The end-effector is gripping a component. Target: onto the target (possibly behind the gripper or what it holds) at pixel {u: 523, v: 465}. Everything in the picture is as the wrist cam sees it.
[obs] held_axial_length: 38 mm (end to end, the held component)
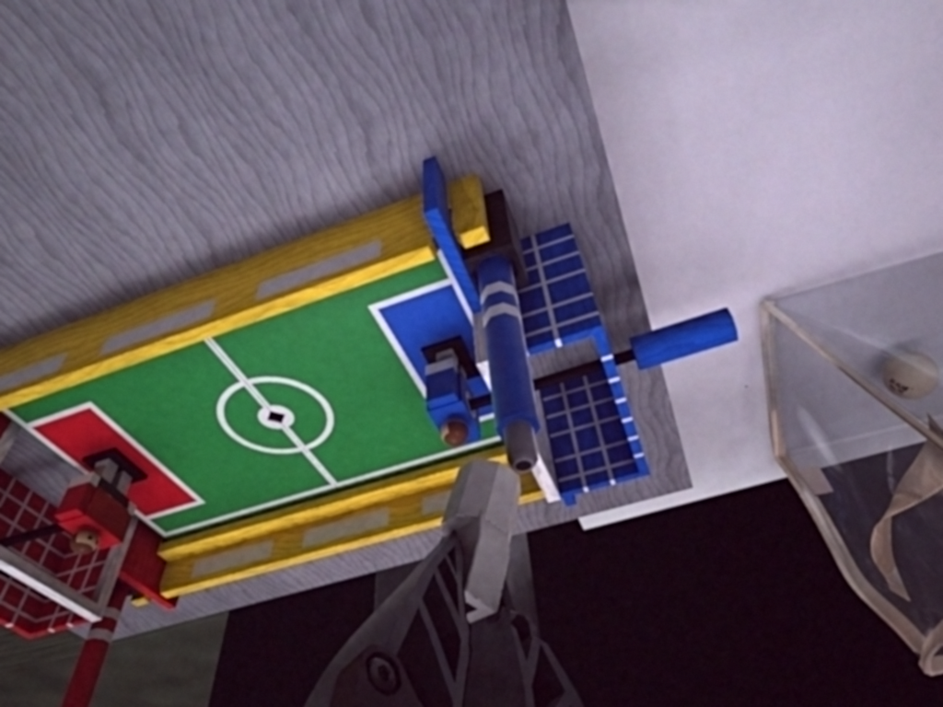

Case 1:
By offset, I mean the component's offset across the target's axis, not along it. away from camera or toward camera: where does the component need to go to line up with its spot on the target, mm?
away from camera, 3 mm

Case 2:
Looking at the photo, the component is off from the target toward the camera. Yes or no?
Yes

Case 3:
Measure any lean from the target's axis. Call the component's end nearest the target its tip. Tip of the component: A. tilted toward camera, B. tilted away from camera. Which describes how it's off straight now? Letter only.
B

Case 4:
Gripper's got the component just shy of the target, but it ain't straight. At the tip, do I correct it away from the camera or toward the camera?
Toward

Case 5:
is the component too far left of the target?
yes

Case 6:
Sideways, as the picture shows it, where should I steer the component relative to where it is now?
Further right

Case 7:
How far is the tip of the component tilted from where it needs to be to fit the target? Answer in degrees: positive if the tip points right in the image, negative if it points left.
+16°

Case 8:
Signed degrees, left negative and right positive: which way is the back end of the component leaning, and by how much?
-16°

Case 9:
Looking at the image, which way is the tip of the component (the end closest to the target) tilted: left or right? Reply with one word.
right
